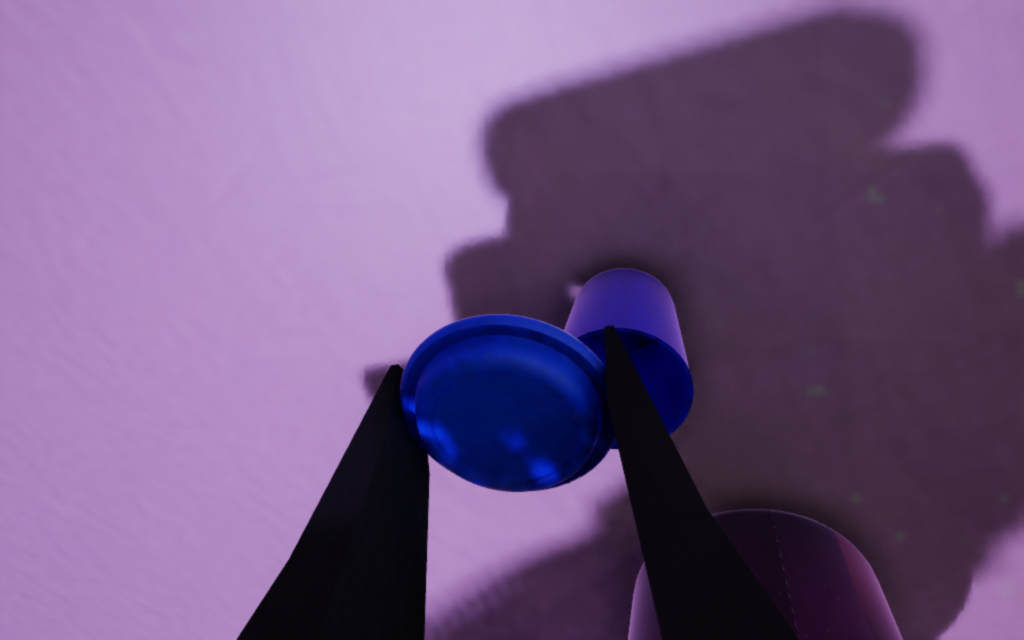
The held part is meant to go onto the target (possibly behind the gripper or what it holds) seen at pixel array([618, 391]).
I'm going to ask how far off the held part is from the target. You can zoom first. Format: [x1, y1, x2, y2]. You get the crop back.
[170, 80, 720, 630]
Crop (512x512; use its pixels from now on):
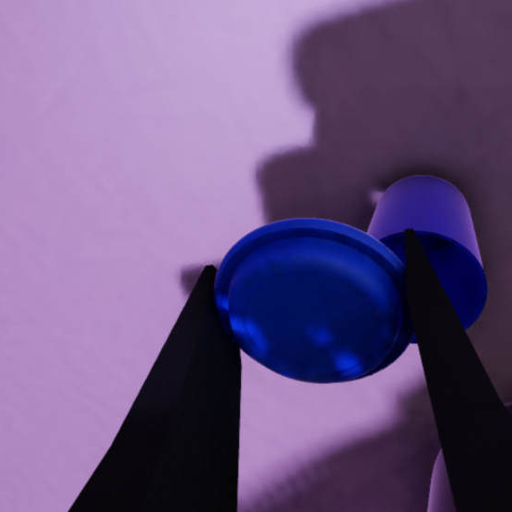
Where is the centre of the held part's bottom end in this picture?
(316, 300)
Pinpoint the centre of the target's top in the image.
(417, 289)
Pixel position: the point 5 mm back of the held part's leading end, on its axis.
(312, 318)
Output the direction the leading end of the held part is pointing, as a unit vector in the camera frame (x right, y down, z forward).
[0.15, -0.55, 0.82]
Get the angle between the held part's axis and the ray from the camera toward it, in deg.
40
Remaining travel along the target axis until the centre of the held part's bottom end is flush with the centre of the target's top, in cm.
2.9 cm
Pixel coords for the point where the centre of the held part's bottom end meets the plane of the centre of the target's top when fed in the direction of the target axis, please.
(336, 225)
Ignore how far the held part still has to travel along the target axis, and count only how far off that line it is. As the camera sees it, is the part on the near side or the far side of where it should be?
the near side
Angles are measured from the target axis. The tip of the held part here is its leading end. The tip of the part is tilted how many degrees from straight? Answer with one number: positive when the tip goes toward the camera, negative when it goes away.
+4°
